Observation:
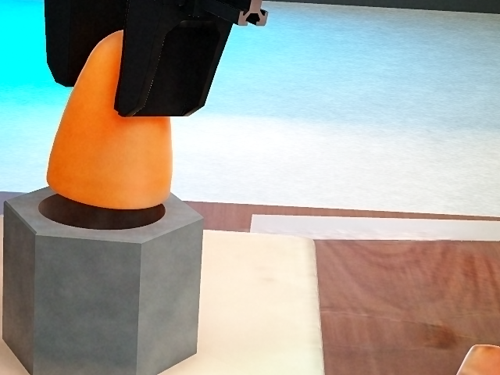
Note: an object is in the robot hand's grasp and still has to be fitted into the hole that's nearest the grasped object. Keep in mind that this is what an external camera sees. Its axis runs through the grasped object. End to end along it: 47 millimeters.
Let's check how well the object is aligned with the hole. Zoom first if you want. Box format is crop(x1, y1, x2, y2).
crop(0, 40, 260, 300)
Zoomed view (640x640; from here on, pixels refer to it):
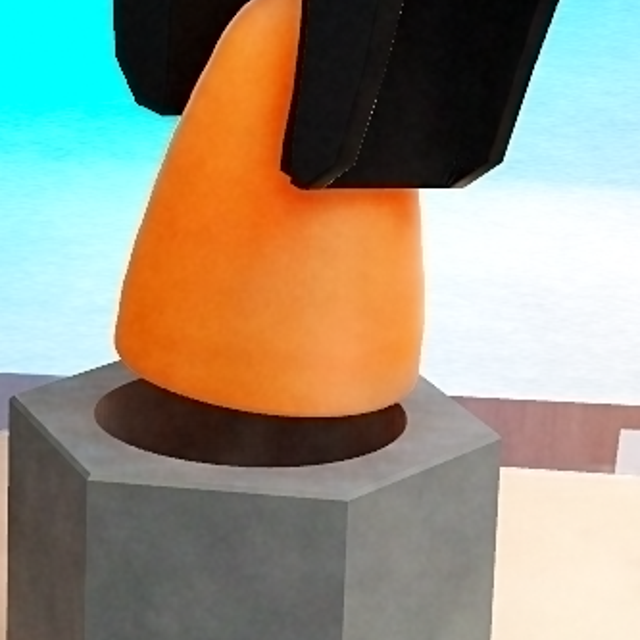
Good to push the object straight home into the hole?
No. Swing the object's upper end 5° left and 2° away from the camera, pivoting on its lower end. Move the object 1.4 mm left. Then slide it straight in.
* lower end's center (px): [268, 362]
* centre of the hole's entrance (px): [254, 413]
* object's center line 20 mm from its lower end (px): [289, 201]
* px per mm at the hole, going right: 8.5
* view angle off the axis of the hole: 71°
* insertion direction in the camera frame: [-0.06, 0.95, 0.30]
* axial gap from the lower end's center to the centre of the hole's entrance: 6.6 mm
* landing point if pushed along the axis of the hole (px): [266, 415]
